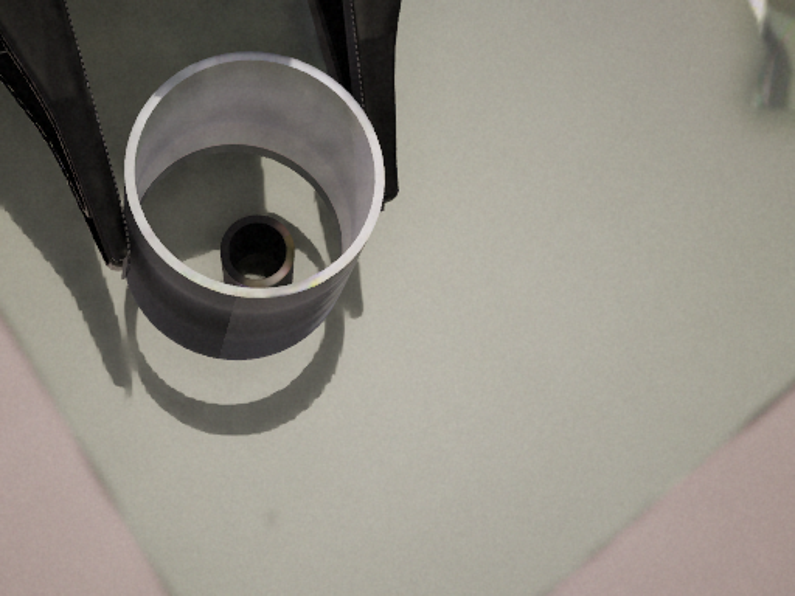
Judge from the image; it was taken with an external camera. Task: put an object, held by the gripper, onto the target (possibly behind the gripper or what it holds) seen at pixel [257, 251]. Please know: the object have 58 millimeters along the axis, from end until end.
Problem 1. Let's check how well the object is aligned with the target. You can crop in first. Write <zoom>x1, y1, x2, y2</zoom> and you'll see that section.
<zoom>130, 70, 490, 430</zoom>
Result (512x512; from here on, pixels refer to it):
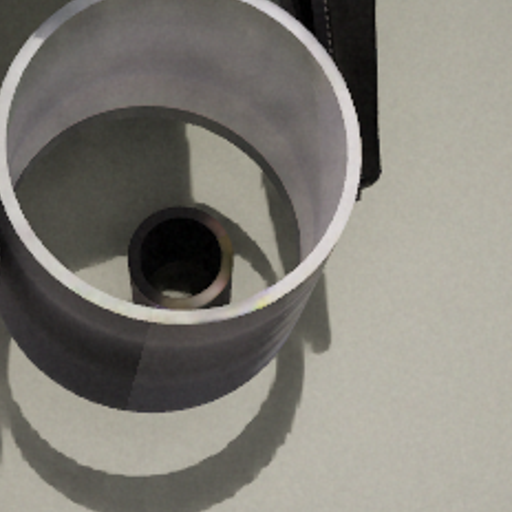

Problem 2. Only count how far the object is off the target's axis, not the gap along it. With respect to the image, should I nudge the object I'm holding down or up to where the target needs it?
up

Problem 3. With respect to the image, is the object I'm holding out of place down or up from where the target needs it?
down

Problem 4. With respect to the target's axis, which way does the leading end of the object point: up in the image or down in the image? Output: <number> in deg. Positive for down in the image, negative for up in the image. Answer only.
4

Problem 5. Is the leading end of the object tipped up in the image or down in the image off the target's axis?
down

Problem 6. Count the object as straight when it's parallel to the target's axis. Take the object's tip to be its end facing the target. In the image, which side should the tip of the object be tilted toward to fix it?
Right

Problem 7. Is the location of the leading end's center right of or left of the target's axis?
left

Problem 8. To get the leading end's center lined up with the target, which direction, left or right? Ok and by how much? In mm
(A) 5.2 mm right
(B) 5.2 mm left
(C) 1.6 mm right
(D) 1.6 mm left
A

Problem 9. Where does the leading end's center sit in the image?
(149, 257)

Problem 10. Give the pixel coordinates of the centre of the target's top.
(180, 257)

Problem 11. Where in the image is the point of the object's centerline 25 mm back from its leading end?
(161, 213)

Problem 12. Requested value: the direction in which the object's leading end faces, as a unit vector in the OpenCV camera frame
[-0.16, 0.26, 0.95]

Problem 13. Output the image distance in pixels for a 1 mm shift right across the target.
5.9

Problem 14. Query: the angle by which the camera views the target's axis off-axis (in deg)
12

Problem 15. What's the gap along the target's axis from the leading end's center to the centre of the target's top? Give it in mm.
Unclear from nearly end-on: probably 0 to 11 mm. A side view would settle it.

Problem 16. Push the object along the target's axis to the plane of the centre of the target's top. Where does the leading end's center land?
(150, 261)

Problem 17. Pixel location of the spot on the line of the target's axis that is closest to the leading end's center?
(180, 253)
